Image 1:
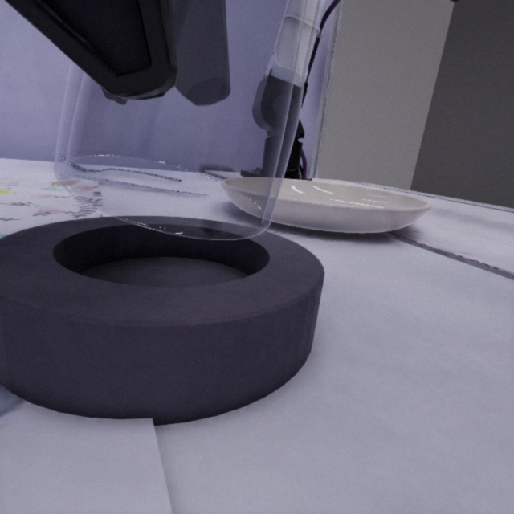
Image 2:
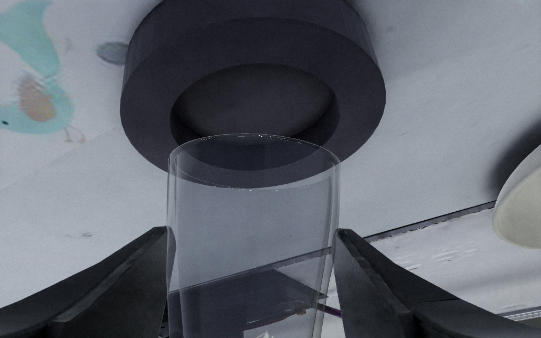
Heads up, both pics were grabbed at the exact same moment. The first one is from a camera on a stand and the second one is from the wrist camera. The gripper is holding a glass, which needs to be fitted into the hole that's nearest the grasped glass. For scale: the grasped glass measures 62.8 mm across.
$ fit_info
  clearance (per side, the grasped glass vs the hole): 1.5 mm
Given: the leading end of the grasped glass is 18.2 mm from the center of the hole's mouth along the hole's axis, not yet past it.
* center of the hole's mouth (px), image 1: (170, 247)
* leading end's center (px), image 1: (172, 191)
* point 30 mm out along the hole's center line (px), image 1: (172, 151)
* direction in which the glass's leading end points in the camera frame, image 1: [-0.32, 0.85, 0.41]
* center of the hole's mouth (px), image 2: (256, 125)
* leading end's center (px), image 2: (255, 166)
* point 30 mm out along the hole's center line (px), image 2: (262, 192)
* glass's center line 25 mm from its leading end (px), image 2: (252, 233)
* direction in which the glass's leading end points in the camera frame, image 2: [0.03, -0.95, 0.32]
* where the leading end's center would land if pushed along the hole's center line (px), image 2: (252, 127)
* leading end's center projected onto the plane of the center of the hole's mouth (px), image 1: (171, 248)
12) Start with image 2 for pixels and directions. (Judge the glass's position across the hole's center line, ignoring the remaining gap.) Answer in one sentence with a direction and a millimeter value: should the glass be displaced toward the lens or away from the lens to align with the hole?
It should be displaced 0.9 mm toward the lens.
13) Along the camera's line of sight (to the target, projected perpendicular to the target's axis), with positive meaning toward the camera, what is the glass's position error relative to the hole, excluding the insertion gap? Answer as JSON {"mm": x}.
{"mm": -0.9}
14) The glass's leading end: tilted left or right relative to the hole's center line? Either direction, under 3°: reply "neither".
right
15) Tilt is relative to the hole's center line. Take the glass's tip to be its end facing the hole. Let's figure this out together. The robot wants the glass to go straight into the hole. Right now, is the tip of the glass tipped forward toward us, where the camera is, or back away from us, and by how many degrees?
Forward toward us, 13 degrees.
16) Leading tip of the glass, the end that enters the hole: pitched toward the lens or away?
Toward the lens
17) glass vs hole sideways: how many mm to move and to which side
1.6 mm, right
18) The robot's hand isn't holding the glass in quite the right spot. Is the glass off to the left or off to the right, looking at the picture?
It's off to the left.
